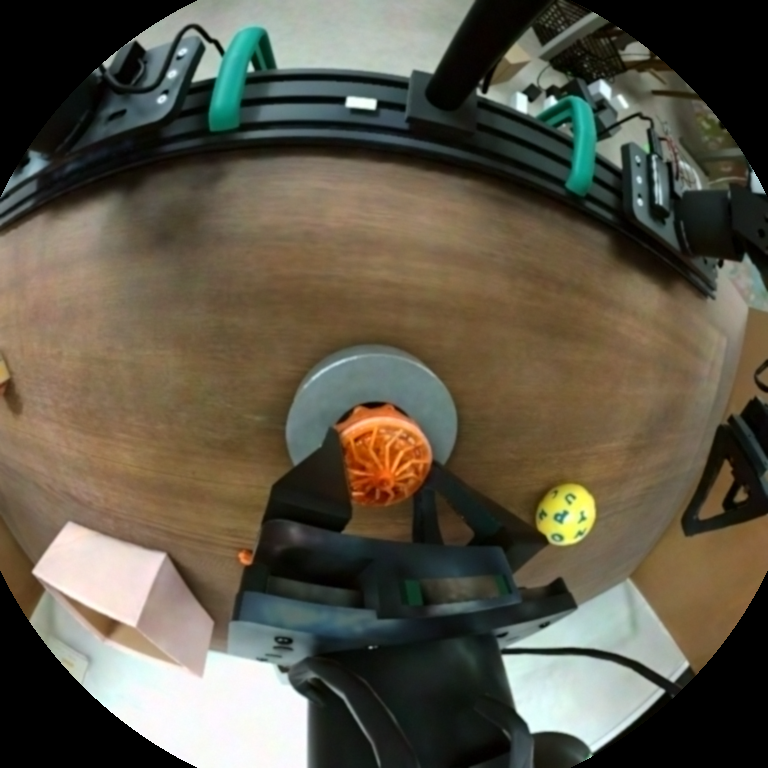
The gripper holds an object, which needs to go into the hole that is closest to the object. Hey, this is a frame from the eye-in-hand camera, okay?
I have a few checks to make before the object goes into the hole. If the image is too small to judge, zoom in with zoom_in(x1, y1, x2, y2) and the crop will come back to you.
zoom_in(240, 330, 440, 530)
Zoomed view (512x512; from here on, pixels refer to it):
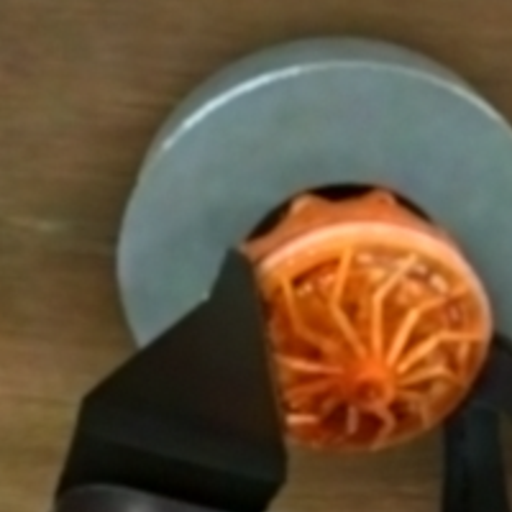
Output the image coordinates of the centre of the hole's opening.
(343, 282)
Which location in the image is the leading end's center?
(345, 291)
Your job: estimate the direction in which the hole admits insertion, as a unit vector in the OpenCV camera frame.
[-0.15, -0.34, 0.93]
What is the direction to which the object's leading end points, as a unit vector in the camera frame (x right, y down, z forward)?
[-0.15, -0.32, 0.94]
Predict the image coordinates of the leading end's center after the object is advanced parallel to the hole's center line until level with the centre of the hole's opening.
(335, 249)
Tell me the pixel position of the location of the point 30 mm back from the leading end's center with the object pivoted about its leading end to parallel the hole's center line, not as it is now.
(365, 376)
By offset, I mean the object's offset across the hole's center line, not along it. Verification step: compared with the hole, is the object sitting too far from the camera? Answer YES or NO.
NO
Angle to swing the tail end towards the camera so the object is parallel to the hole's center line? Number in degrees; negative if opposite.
-1.2
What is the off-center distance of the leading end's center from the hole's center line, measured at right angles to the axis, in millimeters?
9.4 mm
